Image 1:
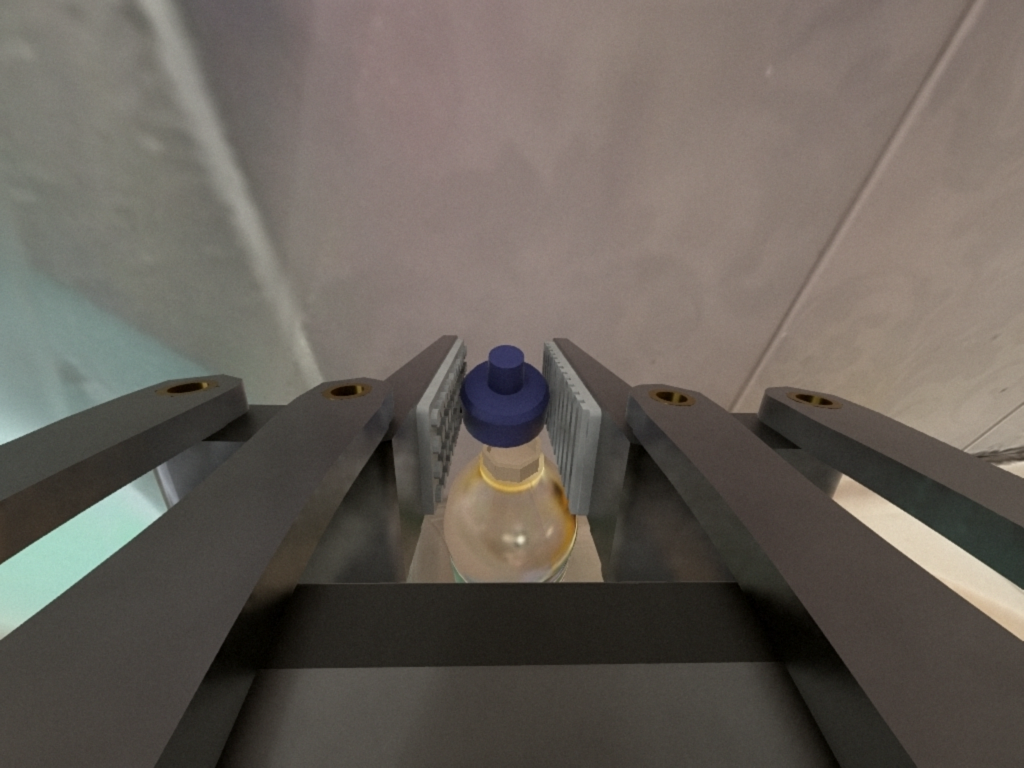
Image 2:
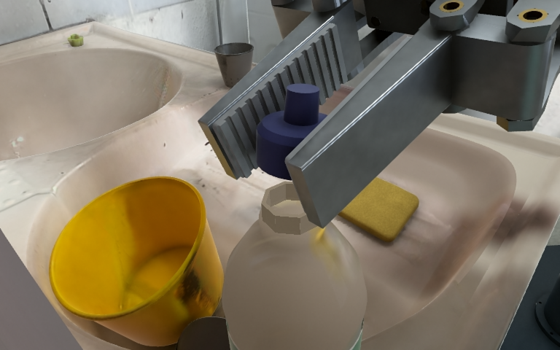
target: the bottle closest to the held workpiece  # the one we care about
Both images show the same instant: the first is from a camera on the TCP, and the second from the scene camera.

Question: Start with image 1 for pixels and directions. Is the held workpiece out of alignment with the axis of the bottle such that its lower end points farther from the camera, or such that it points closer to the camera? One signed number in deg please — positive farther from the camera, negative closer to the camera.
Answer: 7
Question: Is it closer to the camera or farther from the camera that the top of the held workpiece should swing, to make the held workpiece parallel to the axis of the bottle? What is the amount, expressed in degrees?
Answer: 7° farther
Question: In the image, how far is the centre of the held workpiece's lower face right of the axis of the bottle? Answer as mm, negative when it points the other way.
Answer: -2.6
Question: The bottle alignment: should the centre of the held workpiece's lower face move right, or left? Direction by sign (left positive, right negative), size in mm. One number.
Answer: -2.6
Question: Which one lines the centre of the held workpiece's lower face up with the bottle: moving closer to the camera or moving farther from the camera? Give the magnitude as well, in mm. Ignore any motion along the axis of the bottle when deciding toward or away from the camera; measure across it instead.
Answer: 0.5 mm farther
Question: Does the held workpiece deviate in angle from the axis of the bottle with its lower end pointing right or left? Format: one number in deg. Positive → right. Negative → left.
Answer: -1
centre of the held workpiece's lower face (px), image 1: (504, 412)
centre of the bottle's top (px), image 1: (512, 444)
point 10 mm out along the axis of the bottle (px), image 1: (513, 423)
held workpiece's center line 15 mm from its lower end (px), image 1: (505, 376)
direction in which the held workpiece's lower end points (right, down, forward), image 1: [-0.04, 0.70, 0.71]
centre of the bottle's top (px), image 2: (291, 198)
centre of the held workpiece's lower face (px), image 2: (298, 160)
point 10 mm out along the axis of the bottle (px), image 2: (291, 172)
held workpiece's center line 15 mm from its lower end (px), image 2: (301, 112)
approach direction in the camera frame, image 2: [0.04, 0.83, 0.56]
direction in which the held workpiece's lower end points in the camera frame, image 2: [-0.04, 0.88, 0.47]
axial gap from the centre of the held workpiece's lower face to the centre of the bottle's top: 14.9 mm
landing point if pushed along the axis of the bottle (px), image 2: (298, 200)
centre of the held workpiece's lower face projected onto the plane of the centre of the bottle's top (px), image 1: (504, 446)
